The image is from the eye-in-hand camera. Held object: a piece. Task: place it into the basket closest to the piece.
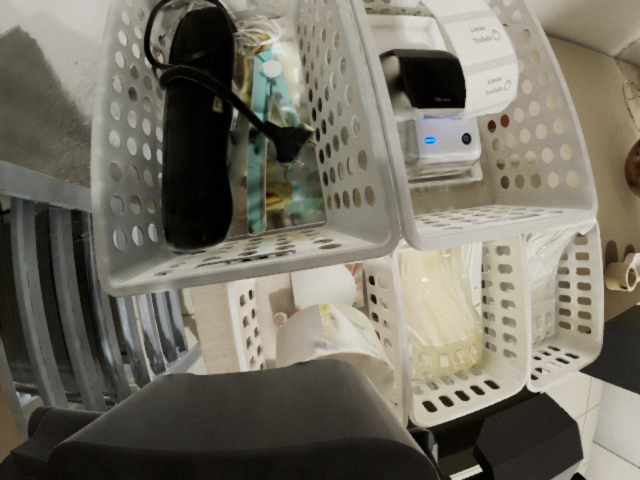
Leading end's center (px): (326, 344)
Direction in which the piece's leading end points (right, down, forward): [-0.12, -0.35, 0.93]
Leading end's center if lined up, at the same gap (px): (329, 385)
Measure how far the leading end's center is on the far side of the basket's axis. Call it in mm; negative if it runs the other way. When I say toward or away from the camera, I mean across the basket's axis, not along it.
-26.6
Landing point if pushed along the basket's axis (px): (321, 330)
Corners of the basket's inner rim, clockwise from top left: (230, 270), (392, 251), (404, 437), (263, 457)
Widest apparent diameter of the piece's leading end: 100 px
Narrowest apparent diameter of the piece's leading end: 75 px
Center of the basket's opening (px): (324, 366)
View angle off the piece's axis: 40 deg
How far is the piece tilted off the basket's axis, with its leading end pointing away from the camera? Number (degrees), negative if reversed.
-23
